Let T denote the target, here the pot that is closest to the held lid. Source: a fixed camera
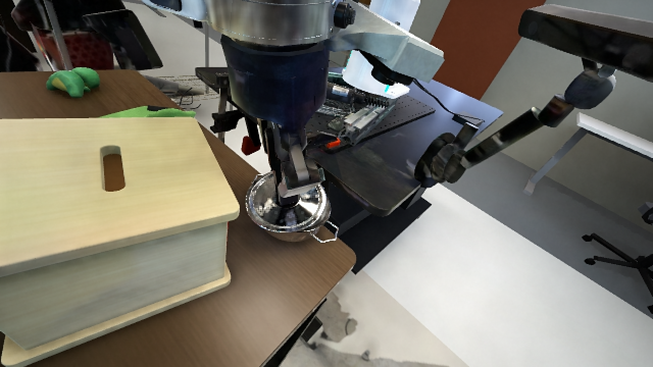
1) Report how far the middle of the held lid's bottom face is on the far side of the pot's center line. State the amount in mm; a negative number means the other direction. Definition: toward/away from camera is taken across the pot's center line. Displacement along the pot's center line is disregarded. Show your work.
Bottom at (286, 198), pot at (294, 201)
Gap along the axis ≈ 14.8 mm
Pushed straight on, it lands at (284, 206)
Its miss has a component of 7.7 px nearer to the camera
Scale that way ≈ 0.54 px/mm
Offset = 7.7 / 0.54 = 14.3 mm
Answer: -14.3

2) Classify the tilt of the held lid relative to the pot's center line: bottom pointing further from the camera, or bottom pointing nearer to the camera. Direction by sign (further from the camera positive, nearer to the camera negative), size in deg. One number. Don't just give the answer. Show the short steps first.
Bottom at (286, 198)
10 mm back along its center line: (286, 193)
If it were straight, that would be at (288, 192)
The difference has a component of 1.0 px nearer to the camera
At about 0.55 px/mm, that's 1.0 / 0.55 = 1.8 mm
Its upper end leans asin(1.8 / 10) = 10° that way, so its bottom points further from the camera
Answer: 10

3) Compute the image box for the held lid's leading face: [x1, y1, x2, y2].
[245, 170, 326, 233]

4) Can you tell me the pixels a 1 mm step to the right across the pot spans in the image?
0.8

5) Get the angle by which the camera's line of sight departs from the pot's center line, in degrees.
47

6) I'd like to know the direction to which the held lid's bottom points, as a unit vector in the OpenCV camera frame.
[-0.08, 0.66, 0.75]
